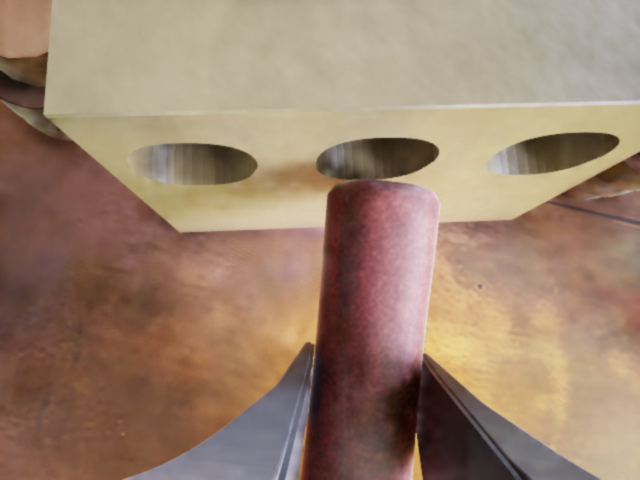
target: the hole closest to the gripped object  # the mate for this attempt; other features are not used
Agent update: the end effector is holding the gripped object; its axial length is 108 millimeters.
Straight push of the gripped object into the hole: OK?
Not yet. Swing the gripped object's rear end 10° right and 12° toward the camera, pivoting on its leading end. Shift the gripped object 1.8 mm left and 3.8 mm toward the camera. Then slide it straight in.
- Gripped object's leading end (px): (384, 184)
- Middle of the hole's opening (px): (376, 161)
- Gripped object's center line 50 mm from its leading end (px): (367, 353)
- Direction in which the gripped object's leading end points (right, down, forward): [0.09, -1.00, -0.03]
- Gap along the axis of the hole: 5.9 mm
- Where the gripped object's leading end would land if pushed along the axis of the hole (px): (382, 165)
